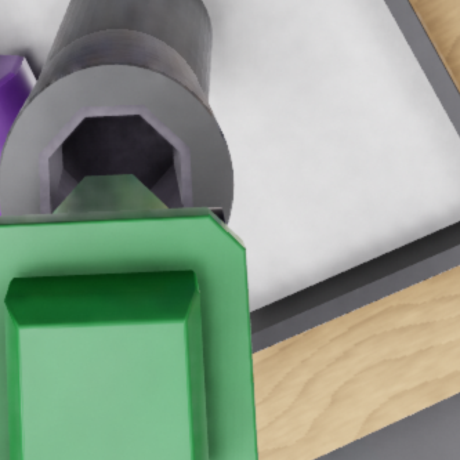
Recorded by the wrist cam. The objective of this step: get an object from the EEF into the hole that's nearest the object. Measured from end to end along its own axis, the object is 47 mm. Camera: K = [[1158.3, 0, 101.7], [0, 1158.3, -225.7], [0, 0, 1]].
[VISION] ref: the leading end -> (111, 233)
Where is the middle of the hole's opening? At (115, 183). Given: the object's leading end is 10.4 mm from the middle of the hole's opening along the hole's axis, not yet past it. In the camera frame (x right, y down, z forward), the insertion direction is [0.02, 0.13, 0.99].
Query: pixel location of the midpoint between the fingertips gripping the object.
(108, 248)

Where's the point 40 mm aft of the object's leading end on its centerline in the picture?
(106, 376)

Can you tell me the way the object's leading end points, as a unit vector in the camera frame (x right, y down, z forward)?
[0.02, 0.11, 0.99]

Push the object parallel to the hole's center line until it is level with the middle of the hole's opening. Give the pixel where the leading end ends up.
(112, 211)

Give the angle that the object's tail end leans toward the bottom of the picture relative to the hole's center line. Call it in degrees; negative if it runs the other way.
1

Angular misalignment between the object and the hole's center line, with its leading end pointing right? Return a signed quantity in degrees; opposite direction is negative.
0

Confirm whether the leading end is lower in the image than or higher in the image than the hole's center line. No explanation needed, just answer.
Lower

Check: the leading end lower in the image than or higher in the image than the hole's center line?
Lower
